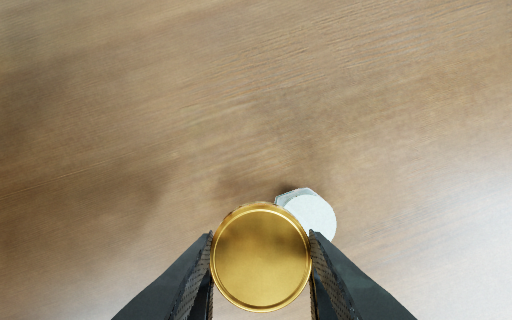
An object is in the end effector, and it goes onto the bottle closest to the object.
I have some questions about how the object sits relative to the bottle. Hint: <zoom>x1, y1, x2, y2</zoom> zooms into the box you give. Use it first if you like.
<zoom>140, 60, 400, 320</zoom>
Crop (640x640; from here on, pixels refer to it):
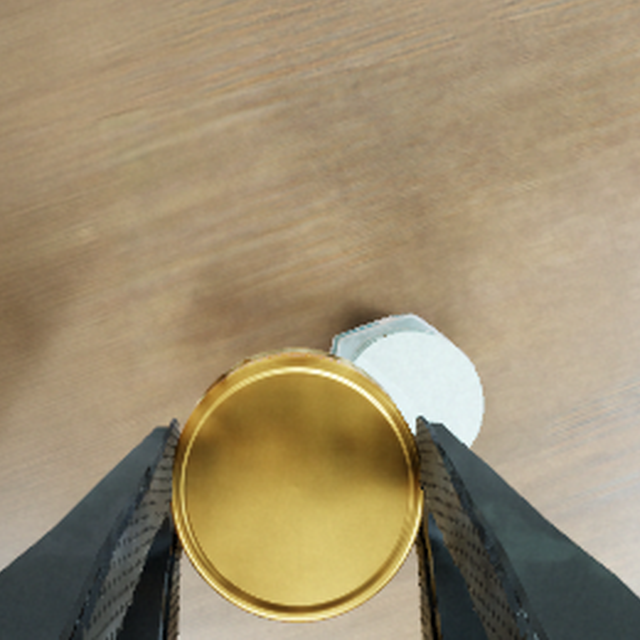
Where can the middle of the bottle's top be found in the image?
(413, 401)
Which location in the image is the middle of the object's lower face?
(296, 466)
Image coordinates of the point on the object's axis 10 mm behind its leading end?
(296, 484)
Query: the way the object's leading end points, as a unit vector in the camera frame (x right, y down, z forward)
[0.01, 0.12, 0.99]
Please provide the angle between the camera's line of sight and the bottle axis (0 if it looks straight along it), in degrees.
13
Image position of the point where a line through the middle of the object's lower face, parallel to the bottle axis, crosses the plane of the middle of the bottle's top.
(297, 420)
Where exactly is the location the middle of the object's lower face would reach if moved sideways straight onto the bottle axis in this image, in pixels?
(465, 439)
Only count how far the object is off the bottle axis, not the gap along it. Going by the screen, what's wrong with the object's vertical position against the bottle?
It's low
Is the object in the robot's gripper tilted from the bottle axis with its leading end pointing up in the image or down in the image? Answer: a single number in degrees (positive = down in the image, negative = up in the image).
0
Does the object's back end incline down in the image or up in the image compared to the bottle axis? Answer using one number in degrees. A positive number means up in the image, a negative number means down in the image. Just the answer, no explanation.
0
